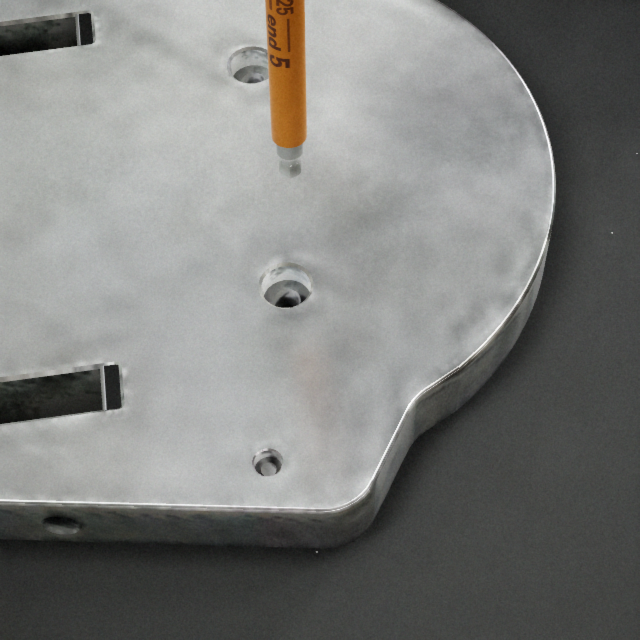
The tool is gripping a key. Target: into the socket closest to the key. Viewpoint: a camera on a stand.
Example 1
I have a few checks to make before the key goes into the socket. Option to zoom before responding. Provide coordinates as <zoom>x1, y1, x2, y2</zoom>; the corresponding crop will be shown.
<zoom>100, 10, 420, 330</zoom>
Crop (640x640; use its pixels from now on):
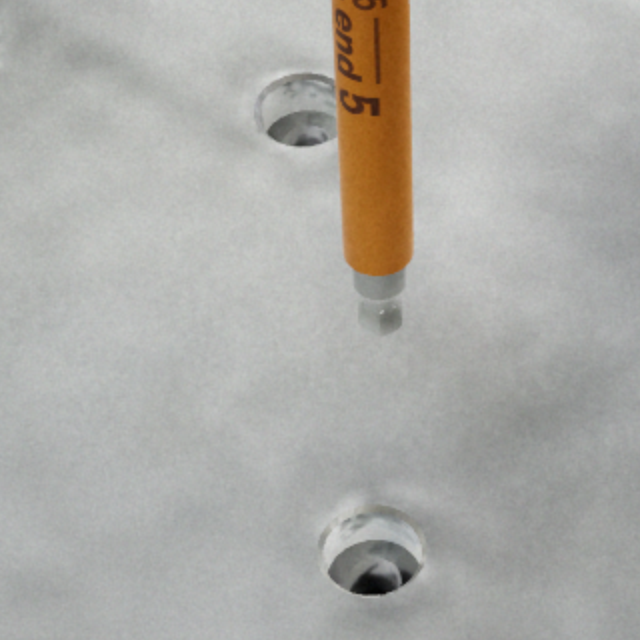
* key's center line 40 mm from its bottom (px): (372,49)
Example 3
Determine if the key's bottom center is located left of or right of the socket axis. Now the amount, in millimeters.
right, 3.2 mm
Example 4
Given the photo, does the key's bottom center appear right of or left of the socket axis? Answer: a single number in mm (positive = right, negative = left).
+3.2
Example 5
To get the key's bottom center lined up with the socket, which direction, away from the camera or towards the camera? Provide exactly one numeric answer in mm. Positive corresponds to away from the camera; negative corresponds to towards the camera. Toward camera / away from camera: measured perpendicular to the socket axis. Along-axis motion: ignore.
-9.4
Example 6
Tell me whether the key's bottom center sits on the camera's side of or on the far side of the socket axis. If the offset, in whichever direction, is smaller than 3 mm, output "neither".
far side
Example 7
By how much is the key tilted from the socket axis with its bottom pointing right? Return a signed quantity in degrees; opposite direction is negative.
-2
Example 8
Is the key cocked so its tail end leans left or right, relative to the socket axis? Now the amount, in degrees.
right, 2°
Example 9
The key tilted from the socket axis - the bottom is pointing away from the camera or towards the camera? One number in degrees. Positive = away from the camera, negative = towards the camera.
-5
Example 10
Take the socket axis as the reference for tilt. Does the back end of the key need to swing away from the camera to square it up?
No
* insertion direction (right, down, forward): [0.03, 0.53, 0.85]
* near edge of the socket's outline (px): (375,593)
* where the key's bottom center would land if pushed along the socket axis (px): (392,483)
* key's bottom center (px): (380,324)
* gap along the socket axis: 31.0 mm
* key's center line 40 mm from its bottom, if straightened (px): (361,73)
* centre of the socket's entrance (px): (371,550)
